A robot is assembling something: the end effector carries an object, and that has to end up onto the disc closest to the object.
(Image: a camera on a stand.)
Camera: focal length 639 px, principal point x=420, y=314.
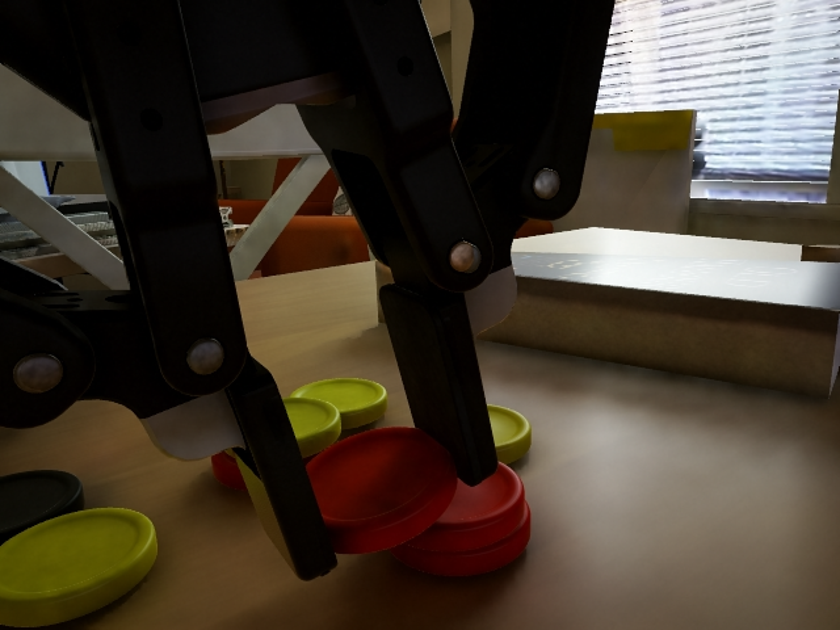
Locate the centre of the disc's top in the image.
x=448, y=484
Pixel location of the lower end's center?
x=377, y=495
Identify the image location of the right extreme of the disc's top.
x=523, y=480
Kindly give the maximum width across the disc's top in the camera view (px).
152 px
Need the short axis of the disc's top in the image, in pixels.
77 px
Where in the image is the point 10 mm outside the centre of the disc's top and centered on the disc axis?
x=446, y=440
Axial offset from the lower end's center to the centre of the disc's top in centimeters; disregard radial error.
0.42 cm
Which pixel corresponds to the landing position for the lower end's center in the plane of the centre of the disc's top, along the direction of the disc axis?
x=378, y=515
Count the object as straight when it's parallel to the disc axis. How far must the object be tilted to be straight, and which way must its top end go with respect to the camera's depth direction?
7 degrees, top end away from the camera
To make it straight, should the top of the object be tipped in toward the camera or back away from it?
It should be tipped 7 degrees back away from the camera.
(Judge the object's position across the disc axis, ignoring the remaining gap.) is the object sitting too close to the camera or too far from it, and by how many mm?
too close to the camera, 10.5 mm
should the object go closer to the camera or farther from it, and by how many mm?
farther from the camera, 10.5 mm
